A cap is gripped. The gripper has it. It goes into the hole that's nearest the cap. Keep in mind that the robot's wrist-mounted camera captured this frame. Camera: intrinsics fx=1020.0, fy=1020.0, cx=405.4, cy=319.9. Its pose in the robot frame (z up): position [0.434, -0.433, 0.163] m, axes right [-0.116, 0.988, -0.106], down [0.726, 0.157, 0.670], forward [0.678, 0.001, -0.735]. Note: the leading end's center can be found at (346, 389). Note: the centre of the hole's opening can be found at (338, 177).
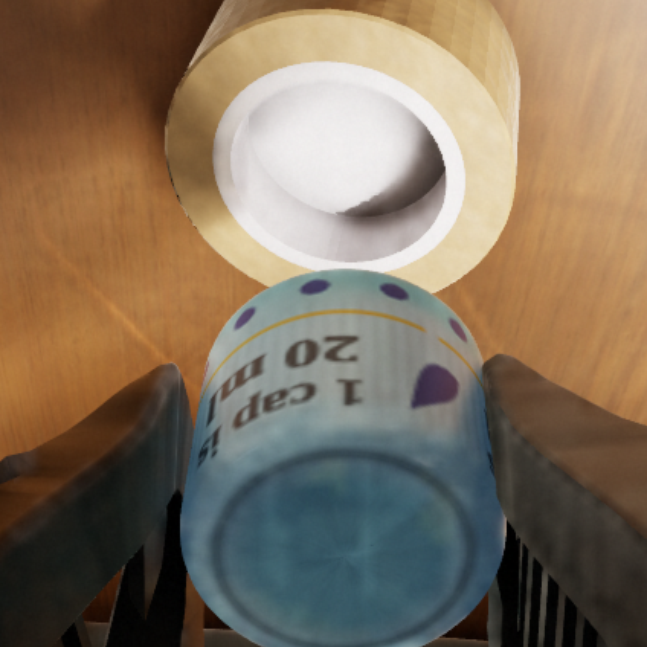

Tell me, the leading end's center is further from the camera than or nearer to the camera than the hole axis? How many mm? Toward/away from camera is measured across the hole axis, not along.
Nearer, 5.4 mm

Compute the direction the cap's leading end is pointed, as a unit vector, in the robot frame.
[0.25, -0.12, -0.96]

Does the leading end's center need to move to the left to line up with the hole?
Yes

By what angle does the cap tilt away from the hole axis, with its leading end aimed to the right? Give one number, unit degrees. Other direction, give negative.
-5.2

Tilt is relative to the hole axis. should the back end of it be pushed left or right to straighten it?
left

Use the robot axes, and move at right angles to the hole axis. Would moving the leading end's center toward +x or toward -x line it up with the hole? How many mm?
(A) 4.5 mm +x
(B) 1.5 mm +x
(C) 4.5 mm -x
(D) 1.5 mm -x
A

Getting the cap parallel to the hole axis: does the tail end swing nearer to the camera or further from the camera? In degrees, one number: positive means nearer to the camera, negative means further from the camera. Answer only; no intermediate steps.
-15.5

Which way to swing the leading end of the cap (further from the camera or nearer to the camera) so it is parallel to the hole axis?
Nearer

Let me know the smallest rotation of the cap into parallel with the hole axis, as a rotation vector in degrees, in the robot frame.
[7, 15, 0]

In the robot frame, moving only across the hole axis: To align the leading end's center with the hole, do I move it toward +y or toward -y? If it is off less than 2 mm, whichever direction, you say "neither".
-y

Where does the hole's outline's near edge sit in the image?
(358, 83)

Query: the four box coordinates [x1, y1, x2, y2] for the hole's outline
[230, 79, 446, 262]

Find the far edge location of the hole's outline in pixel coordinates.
(320, 258)

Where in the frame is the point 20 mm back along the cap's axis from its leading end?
(345, 491)

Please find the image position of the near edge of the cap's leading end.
(374, 265)

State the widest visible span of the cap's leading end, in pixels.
279 px

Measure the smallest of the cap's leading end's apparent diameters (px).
235 px

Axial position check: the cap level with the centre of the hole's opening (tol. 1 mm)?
No

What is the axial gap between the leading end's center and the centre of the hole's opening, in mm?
49.9 mm

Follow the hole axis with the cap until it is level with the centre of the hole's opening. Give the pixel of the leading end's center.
(393, 162)

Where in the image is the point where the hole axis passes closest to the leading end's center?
(276, 403)
